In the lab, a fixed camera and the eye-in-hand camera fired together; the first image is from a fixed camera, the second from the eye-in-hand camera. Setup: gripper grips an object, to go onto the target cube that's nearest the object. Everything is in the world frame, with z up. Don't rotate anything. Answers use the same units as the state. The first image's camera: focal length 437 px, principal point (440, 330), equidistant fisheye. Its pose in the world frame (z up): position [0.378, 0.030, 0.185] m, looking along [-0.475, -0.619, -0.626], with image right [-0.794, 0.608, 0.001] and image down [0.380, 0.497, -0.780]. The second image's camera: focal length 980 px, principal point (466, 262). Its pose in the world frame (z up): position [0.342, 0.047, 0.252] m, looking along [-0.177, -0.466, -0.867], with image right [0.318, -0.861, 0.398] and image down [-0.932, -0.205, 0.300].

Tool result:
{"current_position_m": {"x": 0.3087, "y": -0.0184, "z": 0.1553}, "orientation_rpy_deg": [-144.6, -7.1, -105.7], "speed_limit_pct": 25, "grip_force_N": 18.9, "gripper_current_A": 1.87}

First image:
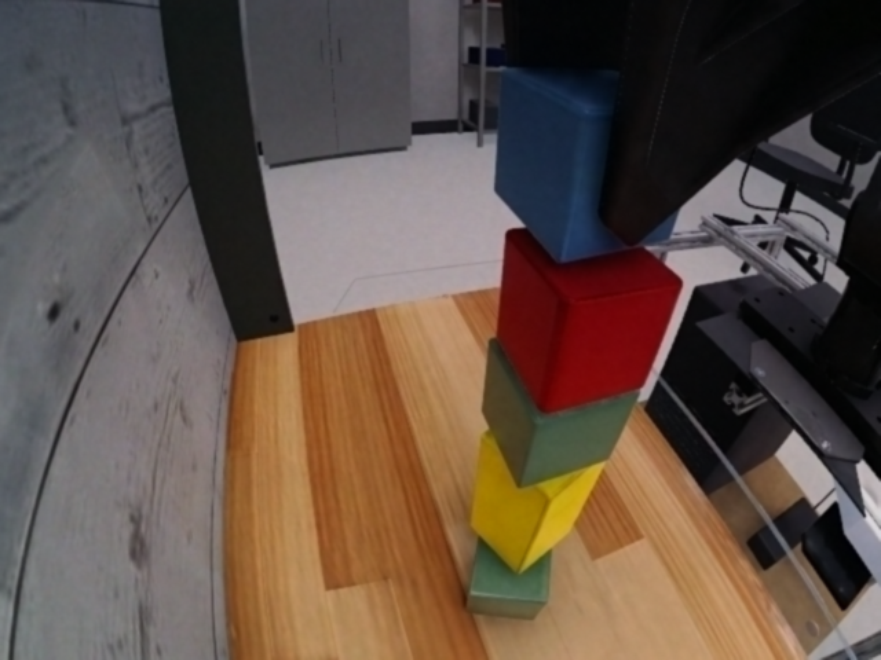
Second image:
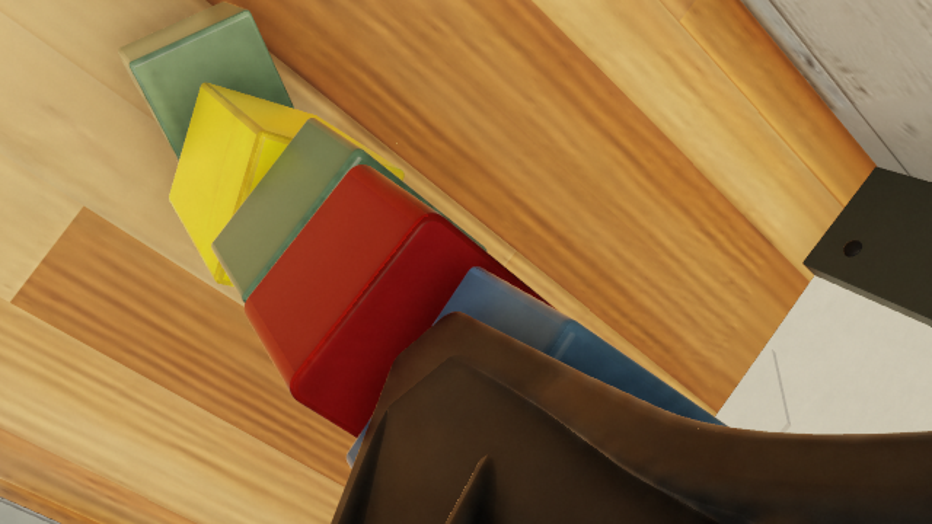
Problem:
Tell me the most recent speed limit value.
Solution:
25%
